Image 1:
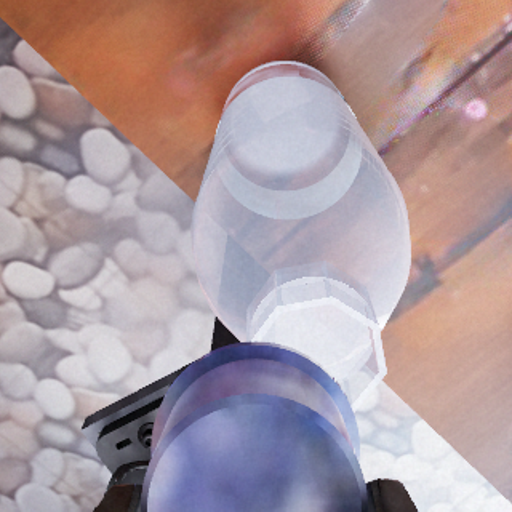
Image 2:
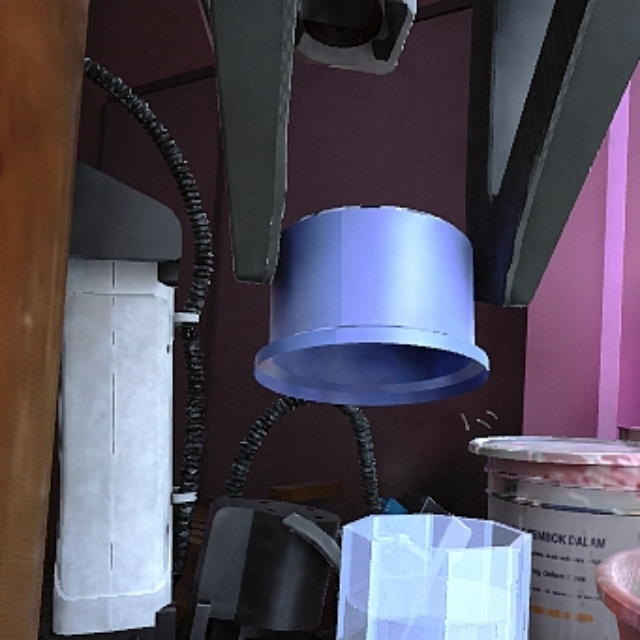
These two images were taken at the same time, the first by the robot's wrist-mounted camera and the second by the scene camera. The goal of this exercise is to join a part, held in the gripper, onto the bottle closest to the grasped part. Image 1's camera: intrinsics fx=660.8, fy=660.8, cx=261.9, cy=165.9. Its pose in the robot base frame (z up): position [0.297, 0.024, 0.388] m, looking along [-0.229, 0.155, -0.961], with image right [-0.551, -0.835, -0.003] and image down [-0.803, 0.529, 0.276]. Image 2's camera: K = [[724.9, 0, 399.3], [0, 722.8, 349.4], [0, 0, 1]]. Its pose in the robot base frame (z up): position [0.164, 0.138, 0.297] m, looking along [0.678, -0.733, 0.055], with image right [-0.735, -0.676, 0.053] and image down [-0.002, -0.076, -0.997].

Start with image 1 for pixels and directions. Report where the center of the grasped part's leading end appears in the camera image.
(255, 443)
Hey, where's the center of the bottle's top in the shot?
(316, 360)
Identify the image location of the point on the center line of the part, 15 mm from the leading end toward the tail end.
(254, 490)
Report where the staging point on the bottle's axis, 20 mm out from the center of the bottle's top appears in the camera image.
(326, 429)
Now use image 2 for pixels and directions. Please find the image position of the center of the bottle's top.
(438, 530)
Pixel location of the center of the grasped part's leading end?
(372, 378)
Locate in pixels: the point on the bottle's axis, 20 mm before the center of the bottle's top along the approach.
(445, 394)
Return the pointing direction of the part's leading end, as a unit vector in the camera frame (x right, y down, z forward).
[0.01, 0.95, -0.30]
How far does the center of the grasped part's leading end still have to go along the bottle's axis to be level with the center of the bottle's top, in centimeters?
2.16 cm
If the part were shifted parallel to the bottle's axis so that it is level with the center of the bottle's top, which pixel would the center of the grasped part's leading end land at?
(363, 531)
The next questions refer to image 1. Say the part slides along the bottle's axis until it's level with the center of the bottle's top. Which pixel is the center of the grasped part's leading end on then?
(257, 366)
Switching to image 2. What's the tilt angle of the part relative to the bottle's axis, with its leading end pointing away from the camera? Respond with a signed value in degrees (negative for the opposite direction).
-14.5
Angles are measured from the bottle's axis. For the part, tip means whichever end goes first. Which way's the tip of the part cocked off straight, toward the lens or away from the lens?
Toward
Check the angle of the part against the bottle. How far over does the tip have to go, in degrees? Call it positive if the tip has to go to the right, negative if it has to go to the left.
-3.5°
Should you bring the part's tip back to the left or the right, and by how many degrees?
The left, 3.5°
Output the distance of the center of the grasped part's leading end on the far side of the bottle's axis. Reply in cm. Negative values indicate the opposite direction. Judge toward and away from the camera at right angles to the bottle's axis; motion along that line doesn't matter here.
-0.42
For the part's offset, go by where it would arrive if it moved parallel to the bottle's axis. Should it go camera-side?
No.
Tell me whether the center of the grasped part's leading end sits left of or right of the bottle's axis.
left
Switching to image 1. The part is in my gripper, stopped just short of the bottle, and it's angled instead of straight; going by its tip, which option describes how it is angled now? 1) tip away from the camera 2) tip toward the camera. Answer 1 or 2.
1
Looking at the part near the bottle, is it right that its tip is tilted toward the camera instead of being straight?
No
